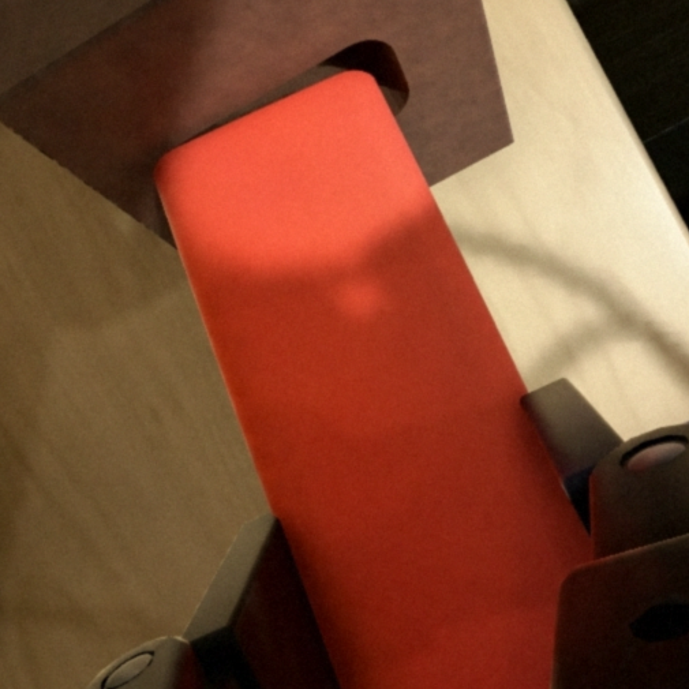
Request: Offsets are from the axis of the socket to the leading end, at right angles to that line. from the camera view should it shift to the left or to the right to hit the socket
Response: to the right
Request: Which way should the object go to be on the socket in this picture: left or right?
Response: right
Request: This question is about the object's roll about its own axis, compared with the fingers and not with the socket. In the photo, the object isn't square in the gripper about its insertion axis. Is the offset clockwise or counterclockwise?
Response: Clockwise
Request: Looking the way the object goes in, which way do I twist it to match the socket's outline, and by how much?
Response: Counterclockwise, 8°
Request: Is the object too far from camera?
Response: No
